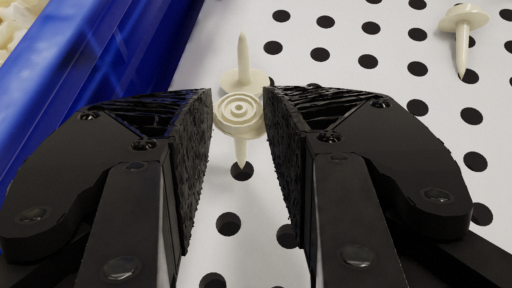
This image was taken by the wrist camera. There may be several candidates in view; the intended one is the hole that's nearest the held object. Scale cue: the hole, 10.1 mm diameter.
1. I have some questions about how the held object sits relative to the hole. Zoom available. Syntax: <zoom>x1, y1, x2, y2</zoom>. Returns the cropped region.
<zoom>180, 120, 280, 220</zoom>
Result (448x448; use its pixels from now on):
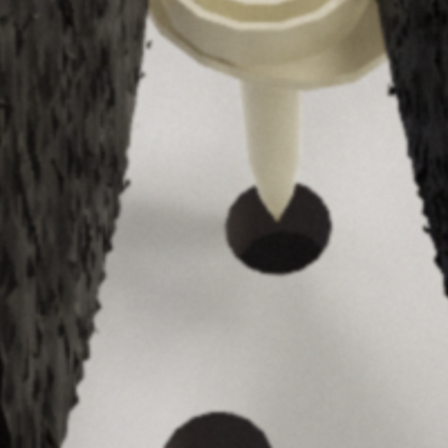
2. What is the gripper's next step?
Tilt the held object's back end 7.1° towards the camera, pivoting on its bottom. Then slide it straight in.
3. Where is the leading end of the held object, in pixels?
(277, 222)
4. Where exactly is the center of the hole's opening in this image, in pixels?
(278, 226)
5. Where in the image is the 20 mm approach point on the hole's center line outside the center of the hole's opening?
(269, 120)
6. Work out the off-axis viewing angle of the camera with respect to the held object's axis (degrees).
34.5
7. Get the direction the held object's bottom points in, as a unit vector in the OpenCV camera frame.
[0.00, 0.62, 0.79]
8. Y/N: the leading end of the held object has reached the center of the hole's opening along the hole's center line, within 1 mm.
yes
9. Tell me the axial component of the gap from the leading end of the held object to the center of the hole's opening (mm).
0.8
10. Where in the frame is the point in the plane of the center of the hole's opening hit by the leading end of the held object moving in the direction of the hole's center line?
(277, 225)
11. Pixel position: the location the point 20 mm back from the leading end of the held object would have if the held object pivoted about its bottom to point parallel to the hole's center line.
(267, 115)
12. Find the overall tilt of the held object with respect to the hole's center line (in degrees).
7.2
